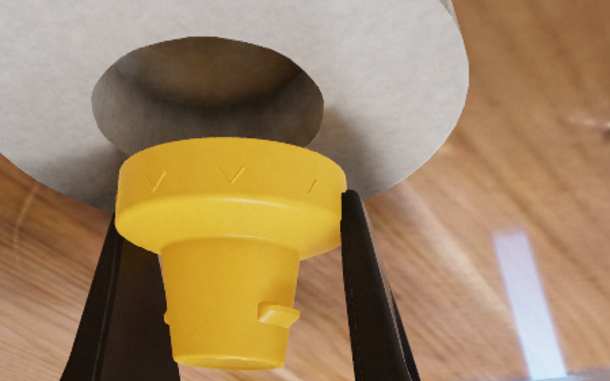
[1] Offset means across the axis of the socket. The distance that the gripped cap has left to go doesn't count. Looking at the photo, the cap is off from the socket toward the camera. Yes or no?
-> No
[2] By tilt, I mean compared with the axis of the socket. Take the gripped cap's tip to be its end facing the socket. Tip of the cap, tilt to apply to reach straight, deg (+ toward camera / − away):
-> -11°
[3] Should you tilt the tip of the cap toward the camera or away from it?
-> away
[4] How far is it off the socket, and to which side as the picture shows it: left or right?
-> 4.7 mm to the right
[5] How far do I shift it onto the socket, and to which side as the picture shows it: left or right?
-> 4.7 mm to the left
